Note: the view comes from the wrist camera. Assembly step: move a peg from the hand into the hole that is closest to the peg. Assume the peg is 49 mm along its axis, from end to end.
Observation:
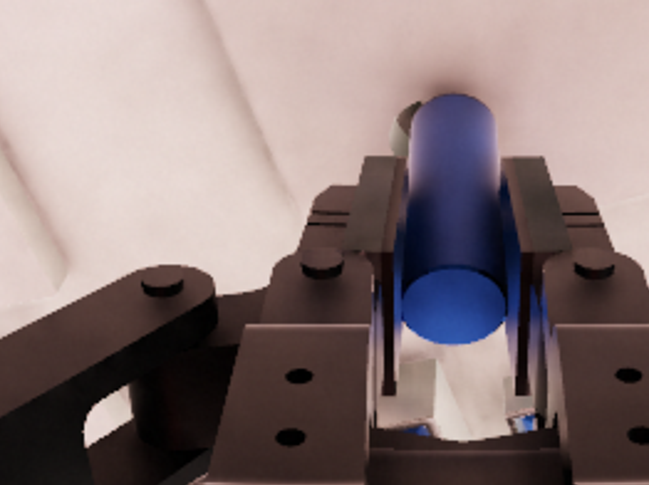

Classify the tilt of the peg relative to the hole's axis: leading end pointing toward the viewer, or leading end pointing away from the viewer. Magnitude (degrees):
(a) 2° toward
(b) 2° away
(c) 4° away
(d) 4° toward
d
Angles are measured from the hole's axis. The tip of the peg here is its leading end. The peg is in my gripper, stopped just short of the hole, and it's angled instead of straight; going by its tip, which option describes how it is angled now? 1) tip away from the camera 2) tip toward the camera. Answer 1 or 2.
2
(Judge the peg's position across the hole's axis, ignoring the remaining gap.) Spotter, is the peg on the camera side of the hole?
Yes
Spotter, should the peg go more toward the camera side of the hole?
No
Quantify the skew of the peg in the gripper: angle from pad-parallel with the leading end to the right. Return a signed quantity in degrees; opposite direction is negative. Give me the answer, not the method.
1
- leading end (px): (454, 129)
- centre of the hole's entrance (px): (434, 140)
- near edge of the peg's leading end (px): (455, 91)
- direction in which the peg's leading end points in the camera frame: [0.01, -0.46, 0.89]
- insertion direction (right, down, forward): [0.02, -0.40, 0.92]
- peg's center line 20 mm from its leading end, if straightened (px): (453, 184)
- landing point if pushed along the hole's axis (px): (454, 123)
